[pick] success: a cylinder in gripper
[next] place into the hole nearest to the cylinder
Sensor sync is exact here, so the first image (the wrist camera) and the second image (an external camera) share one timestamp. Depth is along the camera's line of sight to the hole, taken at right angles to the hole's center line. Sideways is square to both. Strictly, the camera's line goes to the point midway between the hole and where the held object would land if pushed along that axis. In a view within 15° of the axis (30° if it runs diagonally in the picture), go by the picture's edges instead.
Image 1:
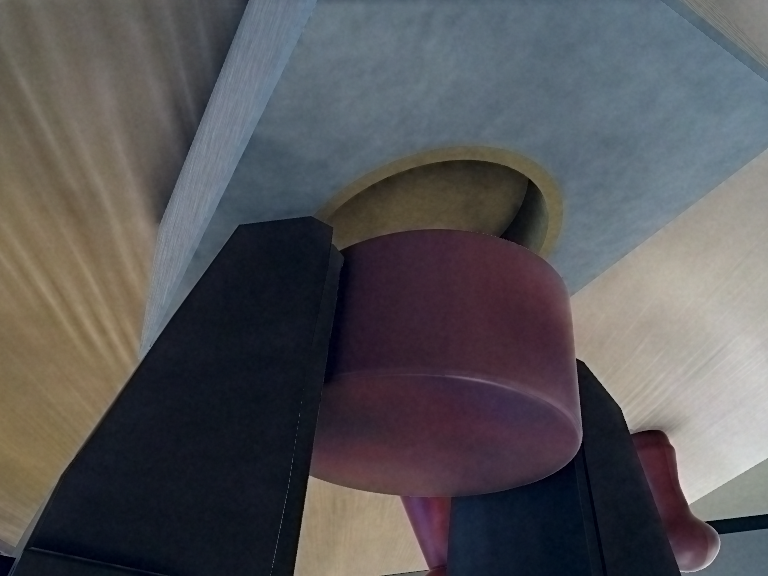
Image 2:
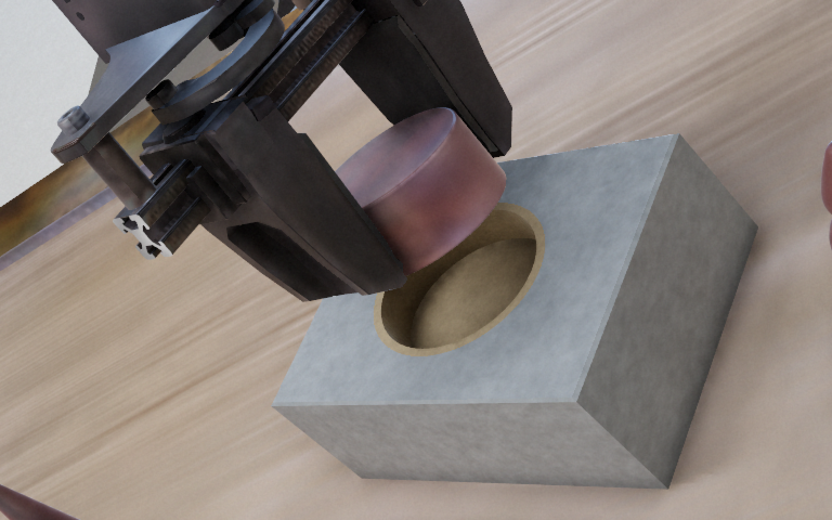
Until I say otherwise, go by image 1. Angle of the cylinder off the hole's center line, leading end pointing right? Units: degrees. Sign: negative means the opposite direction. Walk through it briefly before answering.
Leading end at [421, 323]
10 mm back along its center line: [414, 391]
If it were straight, that would be at [434, 390]
The difference has a component of 19.3 px left
At about 8.1 px/mm, that's 19.3 / 8.1 = 2.4 mm
Its rear end leans asin(2.4 / 10) = 14° that way, so its leading end points right
Answer: +14
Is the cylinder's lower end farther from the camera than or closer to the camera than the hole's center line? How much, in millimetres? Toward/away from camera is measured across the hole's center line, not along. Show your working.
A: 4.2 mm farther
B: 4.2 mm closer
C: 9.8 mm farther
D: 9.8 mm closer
Image 1: leading end at [421, 323], hole at [420, 264]
Image 2: leading end at [432, 225], hole at [456, 277]
Let g be the gap along the axis, d the offset away from image 1's camera, and s the offset to the right in image 1
s ≈ -1.6 mm
In image 1 it looks 7.7 mm out along the axis: 0.79 g + 0.62 d + 0.01 s = 7.7
In image 2 it looks -4.5 mm across the axis (down is positive): 0.96 d + 0.28 s = -4.5
Solving: g = 13.1 mm, d = -4.2 mm
Answer: B
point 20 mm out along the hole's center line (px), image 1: [444, 380]
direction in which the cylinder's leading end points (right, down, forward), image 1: [0.12, -0.80, 0.59]
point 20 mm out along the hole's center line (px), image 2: [397, 221]
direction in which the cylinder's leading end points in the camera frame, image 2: [0.61, 0.71, 0.34]
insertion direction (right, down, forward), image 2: [0.61, 0.58, 0.54]
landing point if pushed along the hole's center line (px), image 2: [470, 261]
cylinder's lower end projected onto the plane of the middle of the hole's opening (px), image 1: [406, 249]
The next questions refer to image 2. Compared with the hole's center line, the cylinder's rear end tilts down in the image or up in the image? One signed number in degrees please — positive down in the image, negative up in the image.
-6
